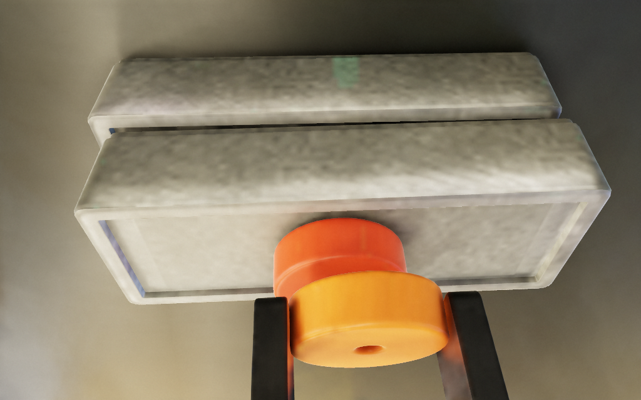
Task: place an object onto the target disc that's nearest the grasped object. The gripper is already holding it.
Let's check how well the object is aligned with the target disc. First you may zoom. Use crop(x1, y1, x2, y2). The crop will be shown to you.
crop(220, 20, 600, 400)
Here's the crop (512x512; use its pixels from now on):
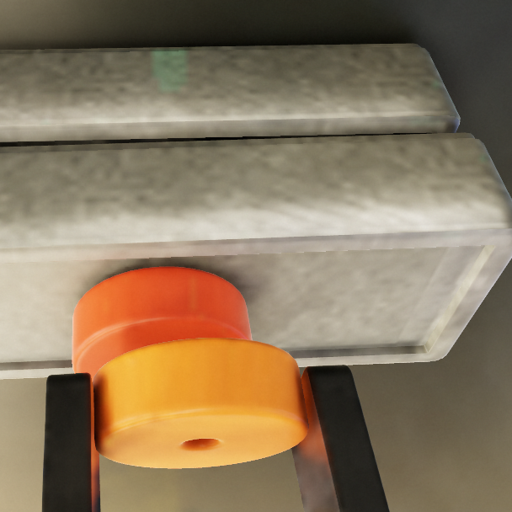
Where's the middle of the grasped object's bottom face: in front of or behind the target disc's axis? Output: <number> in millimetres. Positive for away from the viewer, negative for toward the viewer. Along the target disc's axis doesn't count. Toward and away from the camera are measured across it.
-12.0
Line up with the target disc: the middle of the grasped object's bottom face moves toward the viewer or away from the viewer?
Away
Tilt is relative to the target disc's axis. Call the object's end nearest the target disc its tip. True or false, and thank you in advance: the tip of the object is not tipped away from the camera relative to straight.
True
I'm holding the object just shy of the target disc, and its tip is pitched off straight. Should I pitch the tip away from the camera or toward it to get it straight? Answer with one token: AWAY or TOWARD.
AWAY
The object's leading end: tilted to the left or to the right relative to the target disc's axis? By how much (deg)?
0°
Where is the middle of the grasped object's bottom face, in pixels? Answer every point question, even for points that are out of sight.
(194, 375)
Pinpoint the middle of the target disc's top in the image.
(163, 368)
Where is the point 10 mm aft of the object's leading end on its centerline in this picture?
(200, 435)
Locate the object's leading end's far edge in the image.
(195, 405)
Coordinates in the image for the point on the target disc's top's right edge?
(255, 361)
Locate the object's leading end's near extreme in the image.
(193, 335)
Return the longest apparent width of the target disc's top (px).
183
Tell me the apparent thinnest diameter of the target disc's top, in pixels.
86
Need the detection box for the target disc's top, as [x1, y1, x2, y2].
[72, 320, 254, 407]
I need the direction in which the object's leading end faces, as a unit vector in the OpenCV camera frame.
[-0.05, -0.86, 0.50]
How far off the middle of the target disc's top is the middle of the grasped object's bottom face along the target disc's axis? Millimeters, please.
8.0 mm
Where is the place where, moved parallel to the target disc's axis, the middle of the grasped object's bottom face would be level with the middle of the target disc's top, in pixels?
(190, 333)
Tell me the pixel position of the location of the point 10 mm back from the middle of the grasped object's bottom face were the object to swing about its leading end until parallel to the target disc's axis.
(199, 432)
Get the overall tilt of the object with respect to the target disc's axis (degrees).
8
